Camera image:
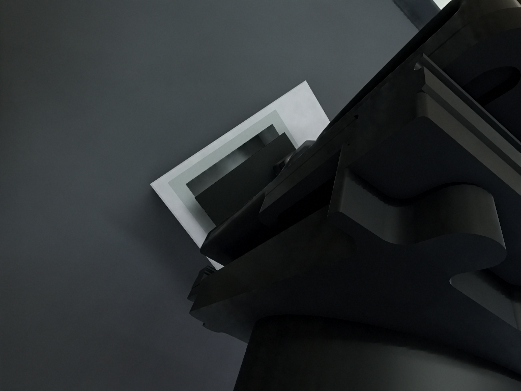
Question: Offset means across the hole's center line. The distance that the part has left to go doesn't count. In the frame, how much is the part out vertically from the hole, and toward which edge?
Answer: 7.8 mm, toward the bottom edge

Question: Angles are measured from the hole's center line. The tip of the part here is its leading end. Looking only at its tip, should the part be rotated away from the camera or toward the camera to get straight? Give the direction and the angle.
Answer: Toward the camera, 4°

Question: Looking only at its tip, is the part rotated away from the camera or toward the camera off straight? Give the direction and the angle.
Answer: Away from the camera, 4°

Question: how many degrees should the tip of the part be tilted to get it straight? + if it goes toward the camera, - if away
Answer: +4°

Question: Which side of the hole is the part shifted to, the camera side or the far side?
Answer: The far side, 2.3 mm.

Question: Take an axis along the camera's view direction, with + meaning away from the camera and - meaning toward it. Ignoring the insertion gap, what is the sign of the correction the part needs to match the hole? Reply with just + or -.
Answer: -
